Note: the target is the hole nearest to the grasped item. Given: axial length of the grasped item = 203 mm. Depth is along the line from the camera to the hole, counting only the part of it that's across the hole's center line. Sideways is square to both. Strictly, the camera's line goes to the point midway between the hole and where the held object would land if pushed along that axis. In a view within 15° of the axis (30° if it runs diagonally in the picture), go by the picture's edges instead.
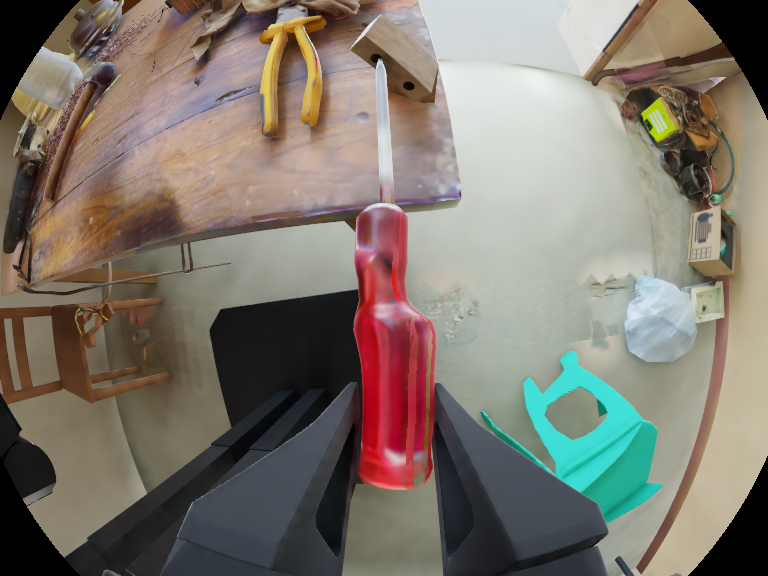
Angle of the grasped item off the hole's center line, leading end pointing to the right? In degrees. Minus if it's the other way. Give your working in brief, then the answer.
Leading end at [380, 59]
50 mm back along its center line: [381, 121]
If it were straight, that would be at [352, 111]
The difference has a component of 30.4 px to the right
At about 2.2 px/mm, that's 30.4 / 2.2 = 13.8 mm
Its tail end leans asin(13.8 / 50) = 16° that way, so its leading end points to the left
=> -16
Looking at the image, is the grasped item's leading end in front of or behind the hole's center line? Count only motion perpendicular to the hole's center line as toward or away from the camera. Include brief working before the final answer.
Leading end at [380, 59], hole at [376, 58]
Gap along the axis ≈ 1.8 mm
Pushed straight in, it lands at [380, 58]
Its miss has a component of 2.2 px toward the viewer
Scale that way ≈ 1.41 px/mm
Offset = 2.2 / 1.41 = 1.6 mm
=> in front
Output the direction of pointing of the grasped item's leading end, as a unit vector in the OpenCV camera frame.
[-0.02, -0.99, 0.15]
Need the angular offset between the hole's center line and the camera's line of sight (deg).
33°
